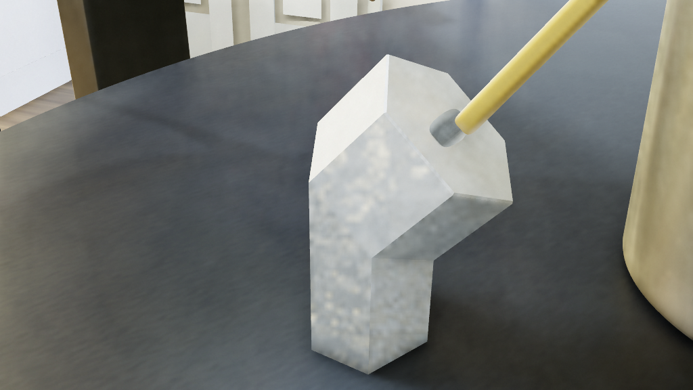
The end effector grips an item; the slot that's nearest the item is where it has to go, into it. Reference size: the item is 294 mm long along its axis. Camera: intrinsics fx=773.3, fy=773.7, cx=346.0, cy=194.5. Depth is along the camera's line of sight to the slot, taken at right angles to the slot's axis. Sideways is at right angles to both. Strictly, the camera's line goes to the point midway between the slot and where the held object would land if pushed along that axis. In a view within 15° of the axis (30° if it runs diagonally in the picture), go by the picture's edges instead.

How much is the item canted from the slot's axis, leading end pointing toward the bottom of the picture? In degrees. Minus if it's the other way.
3

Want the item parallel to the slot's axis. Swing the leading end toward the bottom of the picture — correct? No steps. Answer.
No

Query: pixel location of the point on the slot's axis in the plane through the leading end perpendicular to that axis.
[462, 117]

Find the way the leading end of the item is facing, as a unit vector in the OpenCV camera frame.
[-0.58, 0.57, 0.58]

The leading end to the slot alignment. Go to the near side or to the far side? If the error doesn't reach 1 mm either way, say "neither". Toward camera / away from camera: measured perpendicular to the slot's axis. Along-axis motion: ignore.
neither

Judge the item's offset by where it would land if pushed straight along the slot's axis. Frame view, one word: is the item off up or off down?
down

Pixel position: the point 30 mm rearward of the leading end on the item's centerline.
[554, 40]

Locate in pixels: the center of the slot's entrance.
[450, 127]

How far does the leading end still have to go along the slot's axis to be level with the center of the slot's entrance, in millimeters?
4.2 mm

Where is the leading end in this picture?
[467, 122]

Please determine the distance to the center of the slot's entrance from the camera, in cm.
20.0 cm

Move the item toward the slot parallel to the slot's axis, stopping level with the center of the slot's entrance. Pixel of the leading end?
[455, 132]

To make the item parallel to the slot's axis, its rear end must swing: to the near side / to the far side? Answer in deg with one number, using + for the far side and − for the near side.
1
